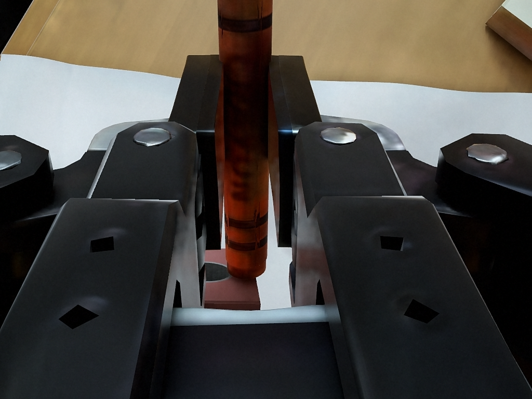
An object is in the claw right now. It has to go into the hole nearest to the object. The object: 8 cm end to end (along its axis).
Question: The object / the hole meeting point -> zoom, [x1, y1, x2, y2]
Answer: [140, 140, 350, 350]
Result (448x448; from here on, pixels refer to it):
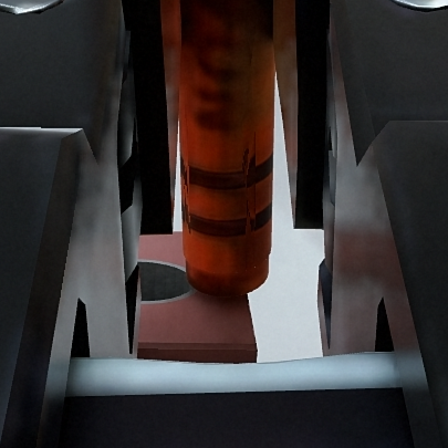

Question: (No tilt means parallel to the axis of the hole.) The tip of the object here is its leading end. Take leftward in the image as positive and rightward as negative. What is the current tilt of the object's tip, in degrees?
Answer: -3.7°

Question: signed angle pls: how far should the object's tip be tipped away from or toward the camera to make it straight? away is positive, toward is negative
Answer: -16.8°

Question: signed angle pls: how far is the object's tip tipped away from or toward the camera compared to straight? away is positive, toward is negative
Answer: +16.8°

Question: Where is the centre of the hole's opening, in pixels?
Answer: (140, 280)

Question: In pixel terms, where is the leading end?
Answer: (227, 276)

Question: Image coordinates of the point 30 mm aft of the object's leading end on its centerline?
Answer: (225, 56)

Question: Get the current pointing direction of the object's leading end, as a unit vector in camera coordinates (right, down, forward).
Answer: [-0.01, 0.81, 0.58]

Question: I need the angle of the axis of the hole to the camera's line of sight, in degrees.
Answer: 64.2°

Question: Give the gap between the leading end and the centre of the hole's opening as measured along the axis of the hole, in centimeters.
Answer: 0.10 cm

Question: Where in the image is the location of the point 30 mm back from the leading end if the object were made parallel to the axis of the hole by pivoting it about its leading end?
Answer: (243, 23)

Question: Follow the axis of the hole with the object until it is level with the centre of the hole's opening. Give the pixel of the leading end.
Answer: (226, 284)
